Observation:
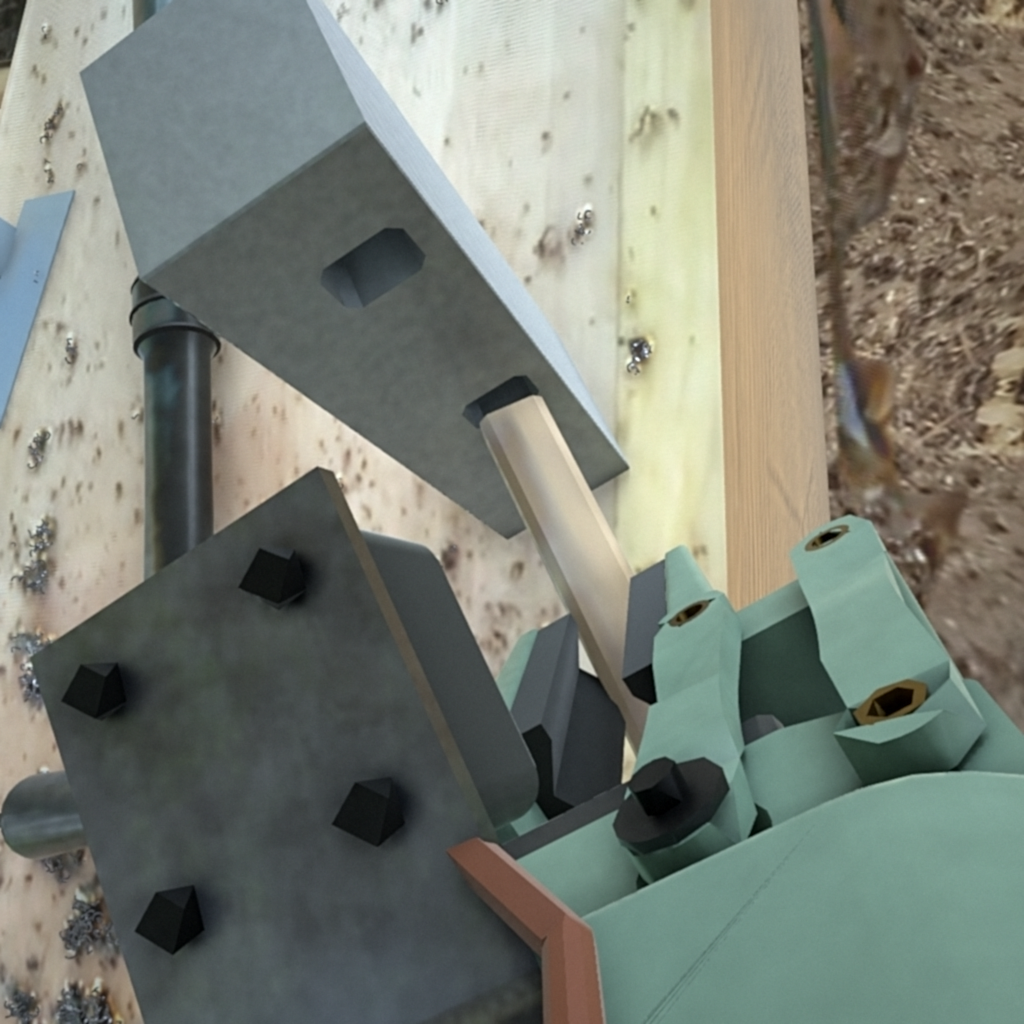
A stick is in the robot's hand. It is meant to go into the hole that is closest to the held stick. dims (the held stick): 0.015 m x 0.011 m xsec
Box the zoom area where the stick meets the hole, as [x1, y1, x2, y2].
[290, 220, 690, 620]
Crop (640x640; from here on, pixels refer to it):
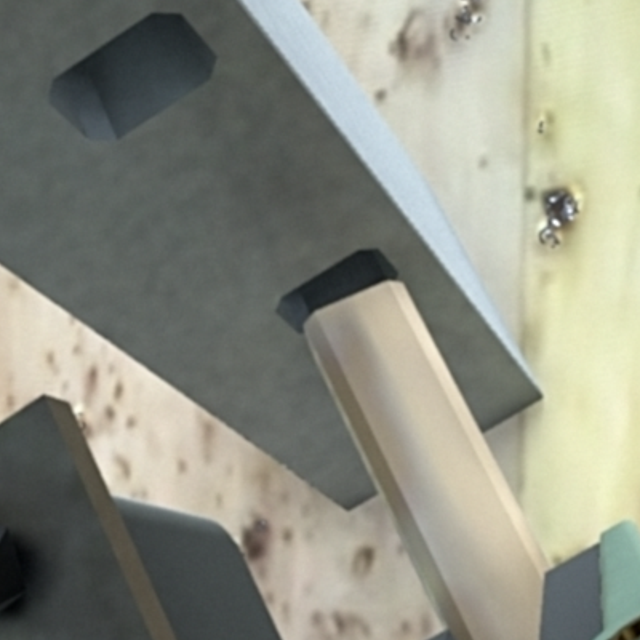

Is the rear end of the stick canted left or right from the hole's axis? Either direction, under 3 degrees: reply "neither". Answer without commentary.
neither

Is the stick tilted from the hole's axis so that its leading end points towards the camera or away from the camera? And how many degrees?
0 degrees

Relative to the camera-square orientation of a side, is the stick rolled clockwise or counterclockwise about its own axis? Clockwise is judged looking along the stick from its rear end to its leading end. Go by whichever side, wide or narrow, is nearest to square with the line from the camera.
clockwise

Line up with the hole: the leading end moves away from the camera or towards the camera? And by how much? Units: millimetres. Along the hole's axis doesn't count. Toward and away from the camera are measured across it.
away, 3.7 mm

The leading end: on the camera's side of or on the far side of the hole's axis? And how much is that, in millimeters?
camera's side, 3.7 mm

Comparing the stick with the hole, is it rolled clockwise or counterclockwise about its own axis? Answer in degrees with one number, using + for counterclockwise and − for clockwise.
-16

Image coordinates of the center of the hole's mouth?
(337, 292)

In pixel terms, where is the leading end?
(355, 316)

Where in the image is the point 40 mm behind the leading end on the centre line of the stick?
(475, 556)

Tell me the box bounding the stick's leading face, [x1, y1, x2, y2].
[301, 275, 407, 356]

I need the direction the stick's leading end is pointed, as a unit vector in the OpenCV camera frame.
[-0.39, -0.82, 0.42]

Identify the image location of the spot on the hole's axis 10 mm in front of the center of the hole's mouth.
(364, 346)

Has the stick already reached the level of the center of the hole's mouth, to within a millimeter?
no

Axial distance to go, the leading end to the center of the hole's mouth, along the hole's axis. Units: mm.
7.2 mm

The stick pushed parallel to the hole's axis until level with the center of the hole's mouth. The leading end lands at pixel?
(336, 277)
